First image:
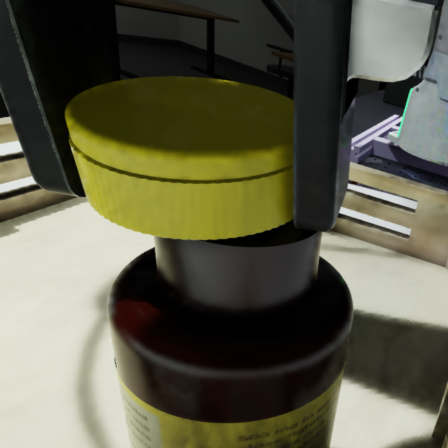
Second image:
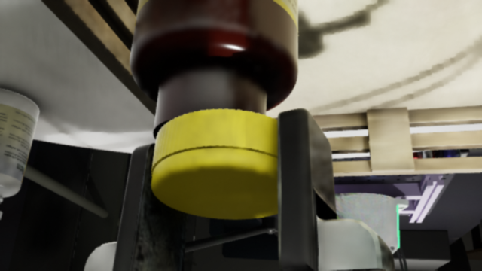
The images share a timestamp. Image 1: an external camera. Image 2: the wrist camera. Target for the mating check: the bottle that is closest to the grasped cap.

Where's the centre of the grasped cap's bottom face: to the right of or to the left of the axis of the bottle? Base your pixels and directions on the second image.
right
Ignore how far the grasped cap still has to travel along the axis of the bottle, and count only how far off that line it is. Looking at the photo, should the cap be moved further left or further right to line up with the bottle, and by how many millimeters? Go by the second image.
Further left, 5.6 mm
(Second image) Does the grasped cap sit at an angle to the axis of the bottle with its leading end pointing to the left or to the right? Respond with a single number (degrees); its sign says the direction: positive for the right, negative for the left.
0
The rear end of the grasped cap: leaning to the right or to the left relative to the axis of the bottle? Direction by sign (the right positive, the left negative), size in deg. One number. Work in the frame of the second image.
0
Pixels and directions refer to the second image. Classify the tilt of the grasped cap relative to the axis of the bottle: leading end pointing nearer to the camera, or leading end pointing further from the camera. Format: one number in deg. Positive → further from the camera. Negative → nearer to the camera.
7
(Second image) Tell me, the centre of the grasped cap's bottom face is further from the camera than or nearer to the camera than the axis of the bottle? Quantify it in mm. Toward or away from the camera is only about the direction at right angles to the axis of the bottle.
3.3 mm nearer
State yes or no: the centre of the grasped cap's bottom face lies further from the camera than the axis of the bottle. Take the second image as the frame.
no
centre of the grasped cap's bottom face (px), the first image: [209, 185]
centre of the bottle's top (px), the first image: [242, 208]
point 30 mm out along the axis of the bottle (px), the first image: [245, 37]
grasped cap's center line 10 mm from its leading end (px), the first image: [202, 133]
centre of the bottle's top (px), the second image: [209, 139]
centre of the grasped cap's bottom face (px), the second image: [229, 147]
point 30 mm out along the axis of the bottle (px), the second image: [201, 246]
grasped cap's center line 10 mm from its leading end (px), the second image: [227, 181]
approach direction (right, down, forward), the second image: [0.04, -0.92, 0.38]
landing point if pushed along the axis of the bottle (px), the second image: [229, 136]
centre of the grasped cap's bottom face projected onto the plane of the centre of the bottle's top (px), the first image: [209, 201]
